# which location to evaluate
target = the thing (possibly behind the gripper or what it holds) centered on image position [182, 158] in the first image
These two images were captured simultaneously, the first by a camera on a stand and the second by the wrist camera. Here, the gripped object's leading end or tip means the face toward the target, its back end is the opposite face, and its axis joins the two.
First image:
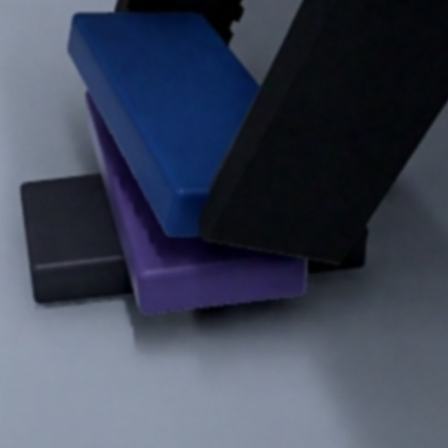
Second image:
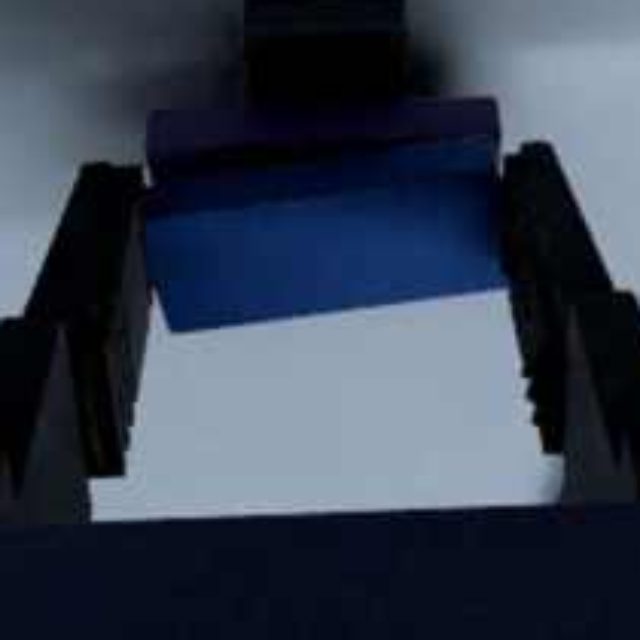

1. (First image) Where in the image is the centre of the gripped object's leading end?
(180, 132)
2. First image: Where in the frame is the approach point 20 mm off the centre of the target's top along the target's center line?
(178, 24)
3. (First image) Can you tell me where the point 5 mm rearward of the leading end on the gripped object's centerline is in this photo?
(188, 99)
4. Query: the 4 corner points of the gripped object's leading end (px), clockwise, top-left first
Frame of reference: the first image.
(64, 52), (192, 50), (327, 233), (165, 240)
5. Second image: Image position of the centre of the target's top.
(324, 191)
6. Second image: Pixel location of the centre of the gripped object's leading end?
(325, 219)
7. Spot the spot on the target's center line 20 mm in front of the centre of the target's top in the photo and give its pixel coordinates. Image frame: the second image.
(327, 329)
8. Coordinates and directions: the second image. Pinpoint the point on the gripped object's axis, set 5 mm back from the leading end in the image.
(325, 246)
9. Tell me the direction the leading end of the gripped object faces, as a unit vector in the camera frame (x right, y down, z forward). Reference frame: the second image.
[0.00, -0.61, 0.79]
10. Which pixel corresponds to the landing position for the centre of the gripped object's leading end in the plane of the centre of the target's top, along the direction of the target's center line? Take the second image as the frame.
(324, 192)
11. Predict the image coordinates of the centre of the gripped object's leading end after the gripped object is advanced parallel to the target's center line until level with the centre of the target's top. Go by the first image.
(181, 158)
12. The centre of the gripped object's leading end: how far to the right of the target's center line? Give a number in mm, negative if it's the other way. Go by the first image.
-0.1
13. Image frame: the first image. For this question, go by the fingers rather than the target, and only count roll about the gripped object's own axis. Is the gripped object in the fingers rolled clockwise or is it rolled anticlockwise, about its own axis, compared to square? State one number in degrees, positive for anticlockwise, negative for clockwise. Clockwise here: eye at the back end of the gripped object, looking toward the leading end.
7.3
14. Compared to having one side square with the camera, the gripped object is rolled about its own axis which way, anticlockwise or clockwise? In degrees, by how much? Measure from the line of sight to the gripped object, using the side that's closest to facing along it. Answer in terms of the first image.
Anticlockwise, 27.3°
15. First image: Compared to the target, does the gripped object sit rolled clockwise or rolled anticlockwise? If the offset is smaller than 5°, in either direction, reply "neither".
Anticlockwise
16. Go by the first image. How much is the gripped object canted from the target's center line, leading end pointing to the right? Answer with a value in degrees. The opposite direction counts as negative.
-12.5
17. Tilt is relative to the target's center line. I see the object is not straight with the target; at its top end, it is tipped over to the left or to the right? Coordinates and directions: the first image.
It is tipped to the right.
